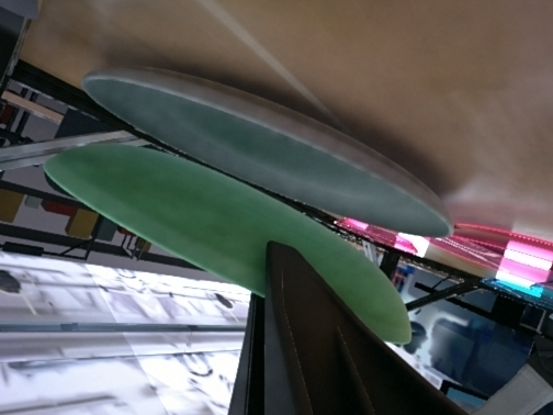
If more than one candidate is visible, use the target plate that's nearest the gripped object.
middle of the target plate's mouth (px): [269, 176]
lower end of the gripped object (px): [262, 199]
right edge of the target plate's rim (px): [417, 236]
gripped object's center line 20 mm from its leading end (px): [251, 223]
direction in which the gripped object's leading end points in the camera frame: [0.44, -0.89, 0.08]
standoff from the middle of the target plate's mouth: 19.6 mm
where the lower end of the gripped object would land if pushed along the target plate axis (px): [272, 176]

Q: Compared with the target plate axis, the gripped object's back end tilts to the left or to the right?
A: left

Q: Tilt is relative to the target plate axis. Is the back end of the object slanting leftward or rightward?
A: It slants leftward.

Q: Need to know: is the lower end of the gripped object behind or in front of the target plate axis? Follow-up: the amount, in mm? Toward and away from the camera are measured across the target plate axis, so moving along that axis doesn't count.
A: Can't tell exactly from this view: somewhere between 28.0 mm in front and 2.0 mm behind. I'd look again from closer, or from another side.

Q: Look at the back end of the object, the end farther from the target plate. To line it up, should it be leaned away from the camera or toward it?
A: Away

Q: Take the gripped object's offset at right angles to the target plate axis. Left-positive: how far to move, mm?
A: 2.0 mm

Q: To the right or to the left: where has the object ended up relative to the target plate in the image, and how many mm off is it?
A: To the right, 2.0 mm
